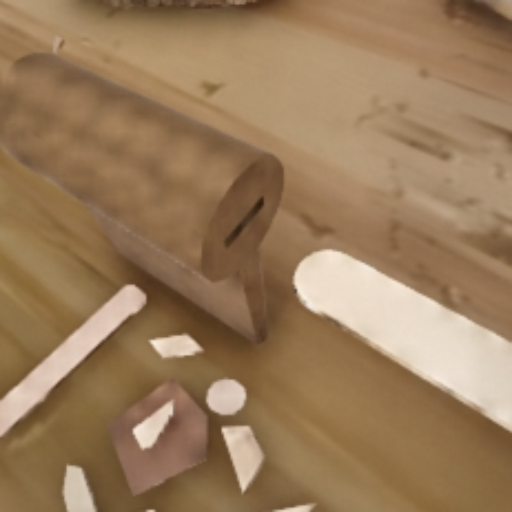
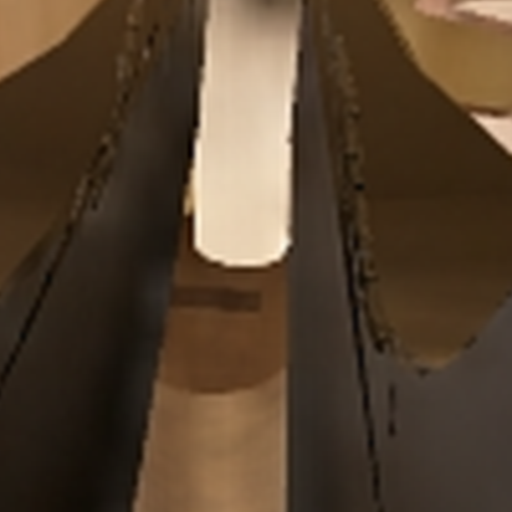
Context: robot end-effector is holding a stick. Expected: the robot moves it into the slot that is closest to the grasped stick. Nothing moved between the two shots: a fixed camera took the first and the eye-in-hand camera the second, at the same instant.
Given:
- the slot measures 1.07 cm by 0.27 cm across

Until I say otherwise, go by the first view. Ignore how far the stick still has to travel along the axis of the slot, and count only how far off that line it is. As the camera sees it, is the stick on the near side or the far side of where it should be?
the near side
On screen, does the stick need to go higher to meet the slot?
Yes
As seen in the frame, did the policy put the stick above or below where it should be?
Below
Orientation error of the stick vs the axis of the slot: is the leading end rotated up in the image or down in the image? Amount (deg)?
1 degree up
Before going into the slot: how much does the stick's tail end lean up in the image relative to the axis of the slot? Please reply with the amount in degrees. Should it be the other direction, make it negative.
-1
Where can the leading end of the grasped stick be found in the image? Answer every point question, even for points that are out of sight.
x=300, y=265
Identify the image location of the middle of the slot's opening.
x=244, y=222
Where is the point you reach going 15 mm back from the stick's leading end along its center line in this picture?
x=391, y=318
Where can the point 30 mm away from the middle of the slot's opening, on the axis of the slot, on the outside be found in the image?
x=415, y=315
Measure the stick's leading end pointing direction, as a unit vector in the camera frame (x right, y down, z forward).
[-0.76, -0.51, 0.41]
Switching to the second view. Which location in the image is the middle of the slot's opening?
x=213, y=298
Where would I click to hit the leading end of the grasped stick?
x=239, y=258
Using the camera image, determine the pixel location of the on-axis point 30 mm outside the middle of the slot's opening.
x=215, y=150
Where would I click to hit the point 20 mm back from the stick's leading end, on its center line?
x=245, y=154
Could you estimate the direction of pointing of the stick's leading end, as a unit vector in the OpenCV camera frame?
[-0.05, 0.70, 0.71]
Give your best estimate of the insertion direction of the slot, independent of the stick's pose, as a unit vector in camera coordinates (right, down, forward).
[-0.04, 0.70, 0.71]
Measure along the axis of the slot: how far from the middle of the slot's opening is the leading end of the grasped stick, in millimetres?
12.8 mm
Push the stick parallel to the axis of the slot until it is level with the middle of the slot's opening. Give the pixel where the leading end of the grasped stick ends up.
x=237, y=317
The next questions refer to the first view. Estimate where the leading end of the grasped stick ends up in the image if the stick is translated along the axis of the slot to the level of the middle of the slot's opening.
x=232, y=227
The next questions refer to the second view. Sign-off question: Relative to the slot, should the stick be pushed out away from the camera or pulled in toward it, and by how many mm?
Out away from the camera, 2.3 mm
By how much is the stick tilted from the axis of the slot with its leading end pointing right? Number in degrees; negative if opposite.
-1
